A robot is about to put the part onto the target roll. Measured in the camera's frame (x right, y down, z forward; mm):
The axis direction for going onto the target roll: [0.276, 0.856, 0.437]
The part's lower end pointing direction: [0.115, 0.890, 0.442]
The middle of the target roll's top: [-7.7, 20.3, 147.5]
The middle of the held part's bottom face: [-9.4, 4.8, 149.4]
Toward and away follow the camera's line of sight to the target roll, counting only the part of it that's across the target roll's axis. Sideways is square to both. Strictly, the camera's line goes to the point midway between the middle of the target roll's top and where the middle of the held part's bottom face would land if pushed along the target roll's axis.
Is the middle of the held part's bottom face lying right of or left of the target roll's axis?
right
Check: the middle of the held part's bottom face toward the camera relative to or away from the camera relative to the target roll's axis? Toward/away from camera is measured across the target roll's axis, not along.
away
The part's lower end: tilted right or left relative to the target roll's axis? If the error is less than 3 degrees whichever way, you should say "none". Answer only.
left
